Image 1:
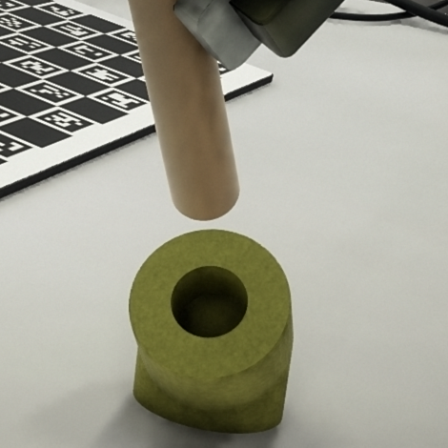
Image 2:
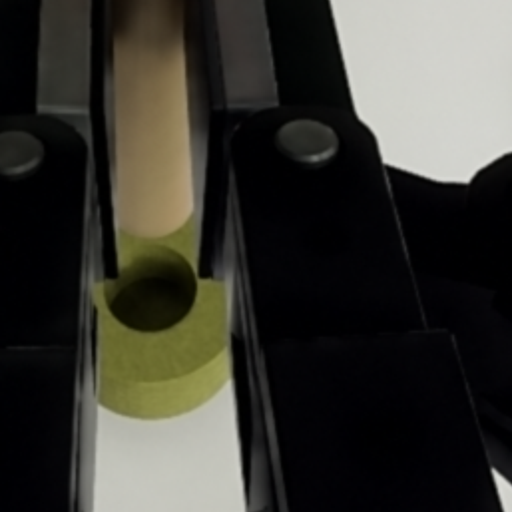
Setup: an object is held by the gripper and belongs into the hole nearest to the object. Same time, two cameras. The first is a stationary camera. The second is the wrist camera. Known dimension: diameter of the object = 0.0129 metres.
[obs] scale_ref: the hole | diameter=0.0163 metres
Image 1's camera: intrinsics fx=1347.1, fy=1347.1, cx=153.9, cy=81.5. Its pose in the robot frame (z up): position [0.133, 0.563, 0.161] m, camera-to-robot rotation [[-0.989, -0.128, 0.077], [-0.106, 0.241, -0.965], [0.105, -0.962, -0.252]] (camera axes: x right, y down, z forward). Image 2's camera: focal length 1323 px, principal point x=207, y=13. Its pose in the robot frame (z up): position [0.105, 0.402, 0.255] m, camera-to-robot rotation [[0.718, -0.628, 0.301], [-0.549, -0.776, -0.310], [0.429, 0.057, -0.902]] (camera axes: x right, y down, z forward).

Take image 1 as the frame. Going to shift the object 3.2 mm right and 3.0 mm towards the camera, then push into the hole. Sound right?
Not yet. That move goes the wrong way. Shift the object 3.2 mm left and 3.0 mm towards the camera. Then slide it straight in.
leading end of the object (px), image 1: x=205, y=189
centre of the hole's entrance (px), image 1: x=209, y=301
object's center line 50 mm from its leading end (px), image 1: x=174, y=35
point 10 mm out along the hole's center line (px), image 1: x=205, y=281
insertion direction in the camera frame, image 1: [0.11, 0.54, 0.84]
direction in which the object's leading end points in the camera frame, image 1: [0.13, 0.54, 0.83]
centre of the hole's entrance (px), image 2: x=150, y=287
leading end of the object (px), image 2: x=150, y=197
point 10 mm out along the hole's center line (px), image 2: x=148, y=263
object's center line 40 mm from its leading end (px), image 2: x=146, y=45
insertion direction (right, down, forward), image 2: [-0.01, 0.57, 0.82]
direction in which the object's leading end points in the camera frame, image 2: [-0.03, 0.57, 0.82]
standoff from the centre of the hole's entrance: 43.2 mm
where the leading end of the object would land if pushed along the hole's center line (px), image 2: x=155, y=310
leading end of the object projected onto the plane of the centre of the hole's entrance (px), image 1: x=221, y=285
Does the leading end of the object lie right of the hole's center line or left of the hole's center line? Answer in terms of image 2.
right
